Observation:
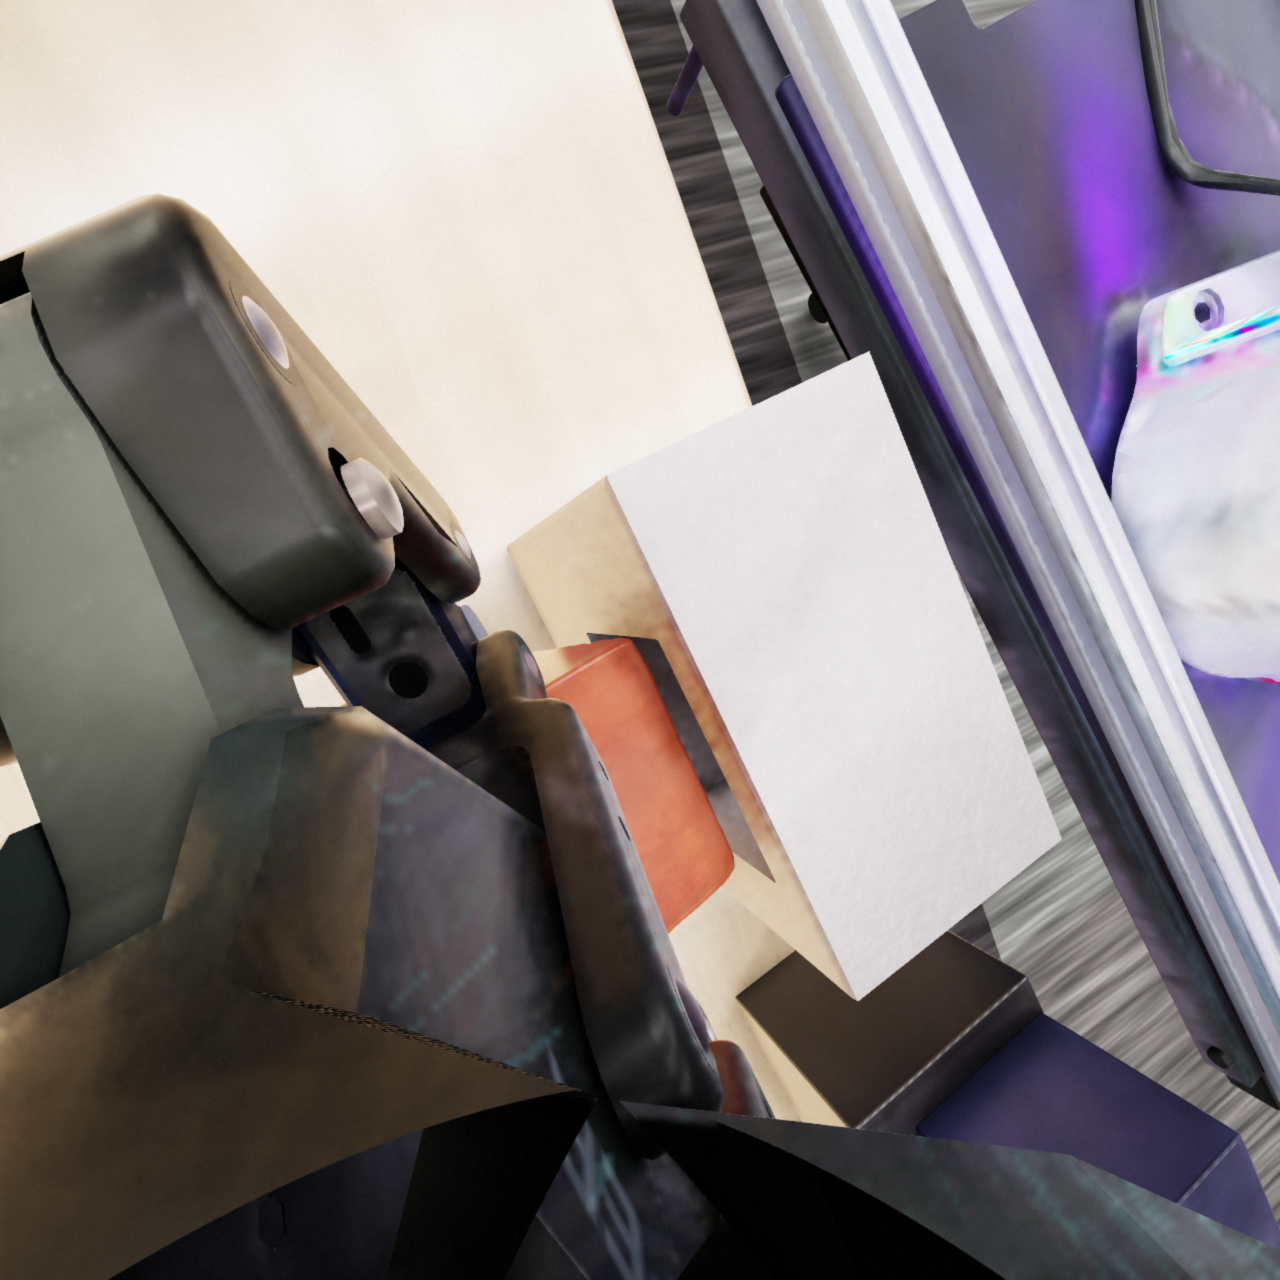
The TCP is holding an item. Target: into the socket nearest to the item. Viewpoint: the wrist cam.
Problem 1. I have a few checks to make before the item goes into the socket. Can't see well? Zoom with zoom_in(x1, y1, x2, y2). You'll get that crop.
zoom_in(420, 560, 880, 1020)
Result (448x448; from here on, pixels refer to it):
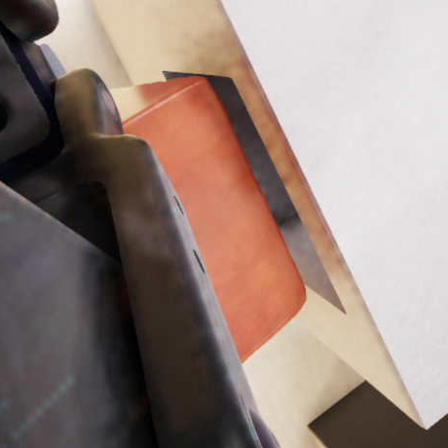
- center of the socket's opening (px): (242, 177)
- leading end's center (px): (197, 183)
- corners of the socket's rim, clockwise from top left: (161, 70), (231, 76), (347, 315), (249, 245)
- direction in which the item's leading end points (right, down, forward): [0.74, -0.43, 0.51]
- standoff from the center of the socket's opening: 9.4 mm
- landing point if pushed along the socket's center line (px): (233, 162)
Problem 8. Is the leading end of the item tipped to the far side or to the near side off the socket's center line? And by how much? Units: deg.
15° to the far side
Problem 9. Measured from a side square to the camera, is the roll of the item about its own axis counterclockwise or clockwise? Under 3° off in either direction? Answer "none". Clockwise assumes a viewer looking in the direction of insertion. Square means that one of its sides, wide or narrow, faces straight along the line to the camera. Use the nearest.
clockwise
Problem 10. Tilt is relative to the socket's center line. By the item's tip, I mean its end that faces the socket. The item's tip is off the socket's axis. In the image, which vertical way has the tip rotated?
Up
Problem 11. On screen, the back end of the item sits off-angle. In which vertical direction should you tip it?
Up
